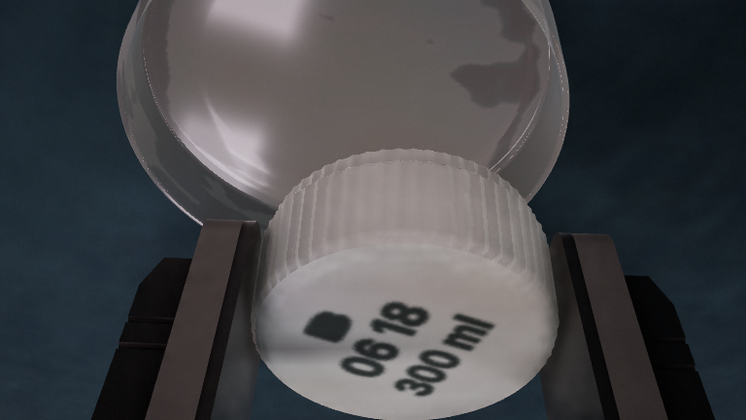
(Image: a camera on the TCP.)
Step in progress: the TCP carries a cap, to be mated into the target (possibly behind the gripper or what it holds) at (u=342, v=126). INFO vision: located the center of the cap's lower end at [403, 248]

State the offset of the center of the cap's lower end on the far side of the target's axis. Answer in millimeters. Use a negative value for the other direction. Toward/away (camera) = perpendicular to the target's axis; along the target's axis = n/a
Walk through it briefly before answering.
Leading end at [403, 248], target at [342, 126]
Gap along the axis ≈ 5.1 mm
Pushed straight in, it lands at [404, 223]
Its miss has a component of 92.7 px away from the camera
Scale that way ≈ 5.16 px/mm
Offset = 92.7 / 5.16 = 18.0 mm
Answer: 18.0
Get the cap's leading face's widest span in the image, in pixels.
269
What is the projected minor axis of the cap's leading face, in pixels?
182
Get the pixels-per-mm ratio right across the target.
7.4
